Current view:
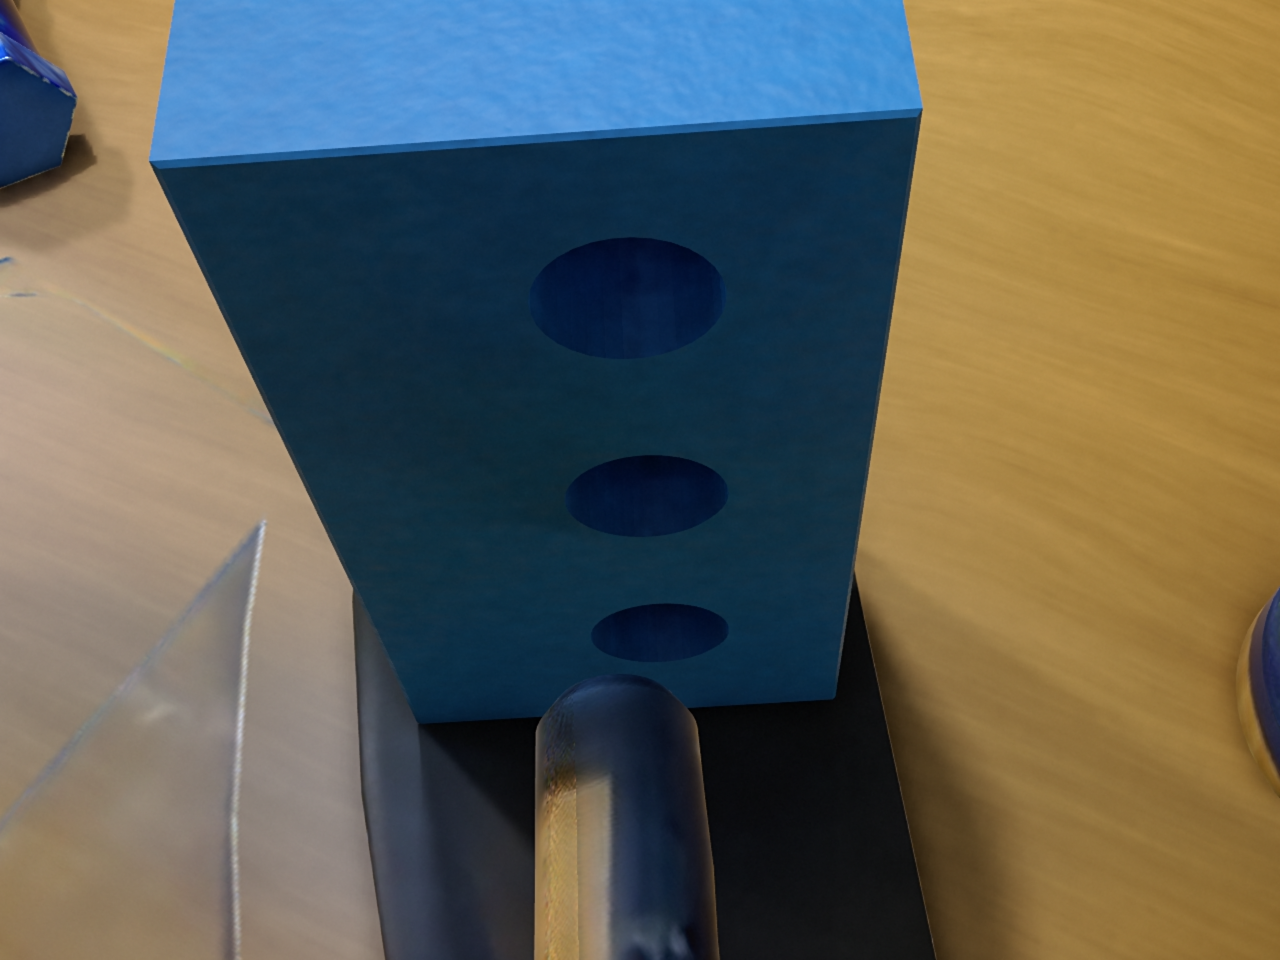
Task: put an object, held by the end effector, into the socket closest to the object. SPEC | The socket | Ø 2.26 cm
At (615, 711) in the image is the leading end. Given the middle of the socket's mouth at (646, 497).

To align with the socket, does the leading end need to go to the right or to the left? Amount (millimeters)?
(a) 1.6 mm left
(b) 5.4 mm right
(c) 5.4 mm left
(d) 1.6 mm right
b
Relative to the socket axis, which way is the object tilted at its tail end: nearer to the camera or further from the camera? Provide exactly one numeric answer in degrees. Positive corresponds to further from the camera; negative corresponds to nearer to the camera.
-16
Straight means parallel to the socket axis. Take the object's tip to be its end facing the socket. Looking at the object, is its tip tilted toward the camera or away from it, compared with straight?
away
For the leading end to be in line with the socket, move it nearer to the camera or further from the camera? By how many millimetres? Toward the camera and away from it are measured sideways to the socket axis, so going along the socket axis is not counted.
Nearer, 3.1 mm
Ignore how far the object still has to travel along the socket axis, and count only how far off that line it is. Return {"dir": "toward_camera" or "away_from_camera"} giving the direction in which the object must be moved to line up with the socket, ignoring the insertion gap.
{"dir": "toward_camera"}
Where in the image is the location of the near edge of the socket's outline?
(645, 454)
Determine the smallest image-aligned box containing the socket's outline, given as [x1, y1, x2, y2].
[564, 455, 728, 536]
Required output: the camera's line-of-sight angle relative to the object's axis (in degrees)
52 degrees
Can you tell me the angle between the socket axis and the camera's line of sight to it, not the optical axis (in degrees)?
60 degrees
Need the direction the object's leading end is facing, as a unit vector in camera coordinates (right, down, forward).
[-0.04, -0.69, 0.73]
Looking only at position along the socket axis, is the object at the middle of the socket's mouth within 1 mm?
No
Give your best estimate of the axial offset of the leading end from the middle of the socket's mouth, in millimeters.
30.0 mm
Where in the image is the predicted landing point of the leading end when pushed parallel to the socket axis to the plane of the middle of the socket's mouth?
(608, 510)
